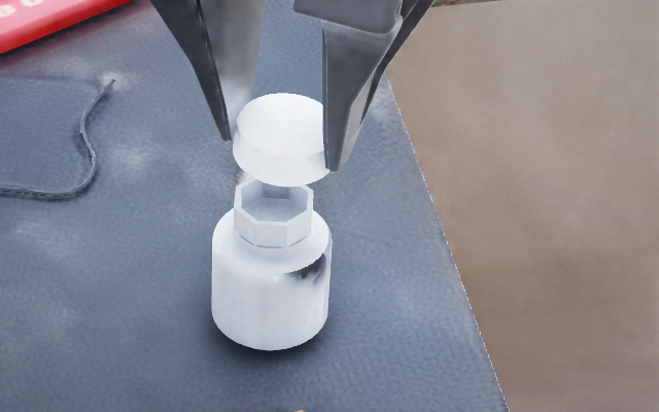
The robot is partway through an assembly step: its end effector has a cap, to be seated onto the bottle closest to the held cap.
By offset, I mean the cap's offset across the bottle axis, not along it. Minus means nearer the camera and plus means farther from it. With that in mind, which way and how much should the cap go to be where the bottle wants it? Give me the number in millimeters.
-5 mm
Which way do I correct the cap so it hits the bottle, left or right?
left
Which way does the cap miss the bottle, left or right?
right
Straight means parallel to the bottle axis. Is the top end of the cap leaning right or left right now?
Right
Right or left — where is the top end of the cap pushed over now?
It is pushed over to the right.
